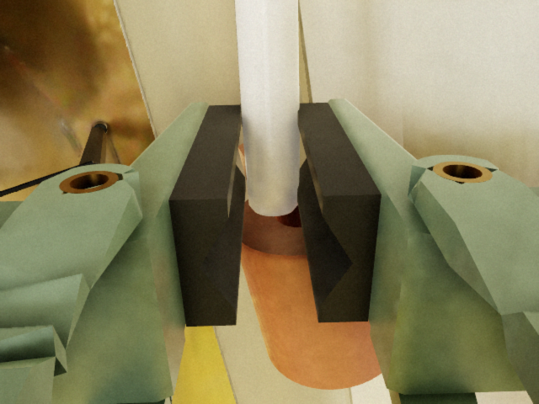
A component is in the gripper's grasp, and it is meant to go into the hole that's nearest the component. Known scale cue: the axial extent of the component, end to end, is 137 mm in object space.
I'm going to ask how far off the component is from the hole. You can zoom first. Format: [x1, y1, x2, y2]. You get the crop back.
[140, 20, 450, 330]
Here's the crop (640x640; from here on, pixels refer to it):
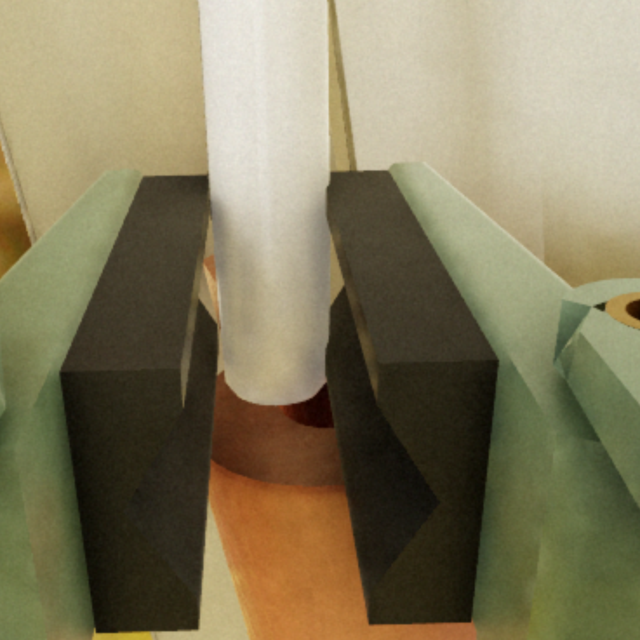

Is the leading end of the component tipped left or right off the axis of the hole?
Left

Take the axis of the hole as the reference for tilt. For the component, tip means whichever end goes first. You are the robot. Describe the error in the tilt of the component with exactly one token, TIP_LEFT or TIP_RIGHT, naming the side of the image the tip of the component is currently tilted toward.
TIP_LEFT

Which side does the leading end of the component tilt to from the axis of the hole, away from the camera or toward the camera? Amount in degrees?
Toward, 5°

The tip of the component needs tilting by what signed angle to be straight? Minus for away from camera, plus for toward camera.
-5°

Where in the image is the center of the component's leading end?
[277, 388]

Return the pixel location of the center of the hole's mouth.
[350, 388]

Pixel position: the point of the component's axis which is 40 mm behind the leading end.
[263, 23]

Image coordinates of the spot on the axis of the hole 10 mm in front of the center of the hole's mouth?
[335, 312]

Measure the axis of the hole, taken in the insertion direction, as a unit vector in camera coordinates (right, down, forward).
[0.20, 0.87, 0.46]

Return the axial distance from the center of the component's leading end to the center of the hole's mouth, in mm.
2.0 mm

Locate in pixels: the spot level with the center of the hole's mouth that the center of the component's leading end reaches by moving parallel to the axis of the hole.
[280, 402]
